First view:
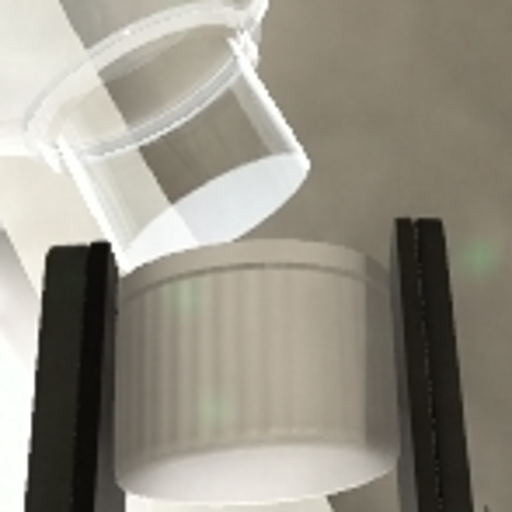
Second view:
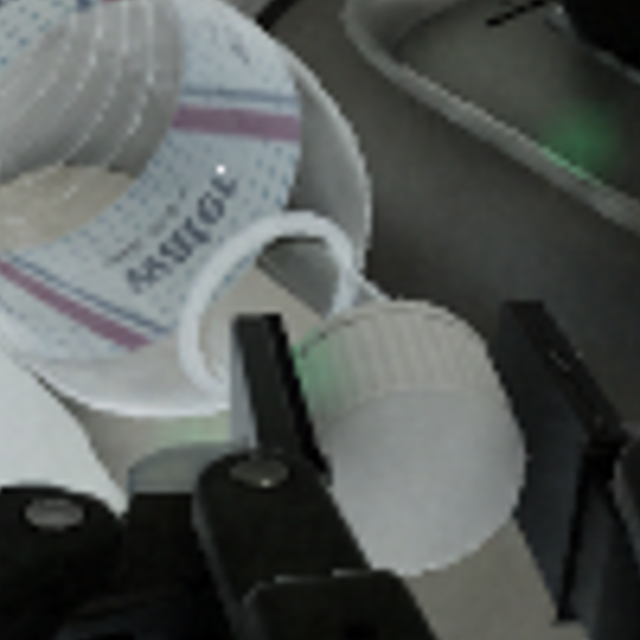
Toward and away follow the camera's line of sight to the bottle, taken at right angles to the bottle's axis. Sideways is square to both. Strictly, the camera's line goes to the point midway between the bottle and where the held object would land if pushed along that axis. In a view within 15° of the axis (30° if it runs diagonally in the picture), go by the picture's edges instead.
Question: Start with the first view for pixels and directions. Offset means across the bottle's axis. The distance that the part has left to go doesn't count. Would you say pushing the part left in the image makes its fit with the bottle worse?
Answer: Yes

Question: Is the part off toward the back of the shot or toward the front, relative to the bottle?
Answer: Toward the front

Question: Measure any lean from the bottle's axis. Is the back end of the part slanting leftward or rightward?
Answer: It slants leftward.

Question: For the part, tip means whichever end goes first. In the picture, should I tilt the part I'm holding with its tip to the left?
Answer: Yes

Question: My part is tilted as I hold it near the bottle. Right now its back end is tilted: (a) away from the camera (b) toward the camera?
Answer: b
